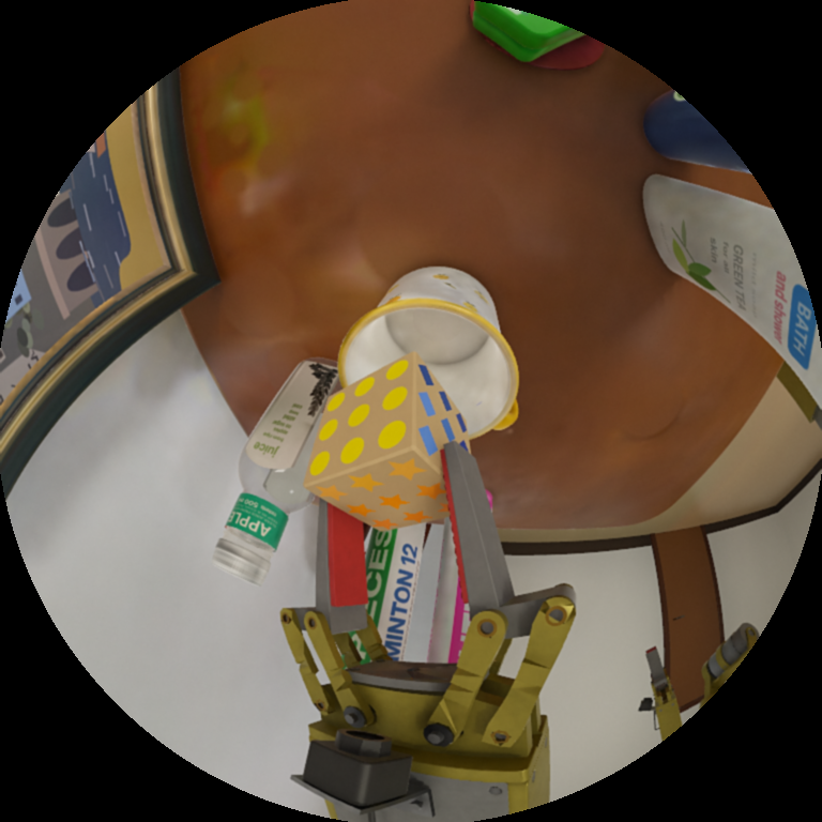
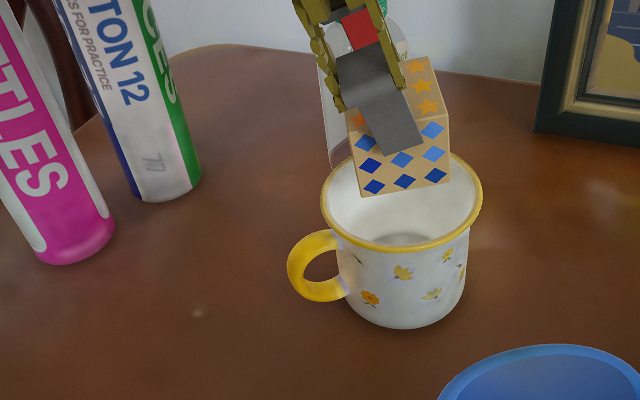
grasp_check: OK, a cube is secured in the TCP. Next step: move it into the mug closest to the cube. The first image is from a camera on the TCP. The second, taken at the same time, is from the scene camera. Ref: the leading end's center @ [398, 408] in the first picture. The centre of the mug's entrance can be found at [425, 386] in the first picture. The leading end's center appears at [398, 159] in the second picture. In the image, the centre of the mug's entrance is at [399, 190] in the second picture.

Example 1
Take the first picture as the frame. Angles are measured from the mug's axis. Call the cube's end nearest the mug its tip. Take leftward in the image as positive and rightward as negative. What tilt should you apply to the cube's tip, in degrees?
-8°
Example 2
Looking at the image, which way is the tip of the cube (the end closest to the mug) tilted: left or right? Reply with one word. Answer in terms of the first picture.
left
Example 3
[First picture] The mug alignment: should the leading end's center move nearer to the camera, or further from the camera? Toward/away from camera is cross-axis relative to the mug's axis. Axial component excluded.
nearer
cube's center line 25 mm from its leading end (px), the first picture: [396, 444]
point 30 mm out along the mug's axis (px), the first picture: [418, 425]
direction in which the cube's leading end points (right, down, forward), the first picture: [0.02, -0.71, 0.70]
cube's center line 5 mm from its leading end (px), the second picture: [398, 154]
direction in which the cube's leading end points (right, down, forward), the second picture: [0.19, 0.65, 0.74]
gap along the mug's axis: 13.9 mm
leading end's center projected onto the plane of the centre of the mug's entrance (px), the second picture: [399, 176]
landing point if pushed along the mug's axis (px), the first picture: [403, 392]
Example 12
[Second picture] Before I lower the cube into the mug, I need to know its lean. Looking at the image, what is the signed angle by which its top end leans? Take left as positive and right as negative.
4°
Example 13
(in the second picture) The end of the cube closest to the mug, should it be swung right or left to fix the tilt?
It should be swung left.
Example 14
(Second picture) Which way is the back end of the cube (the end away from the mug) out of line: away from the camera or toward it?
Toward it
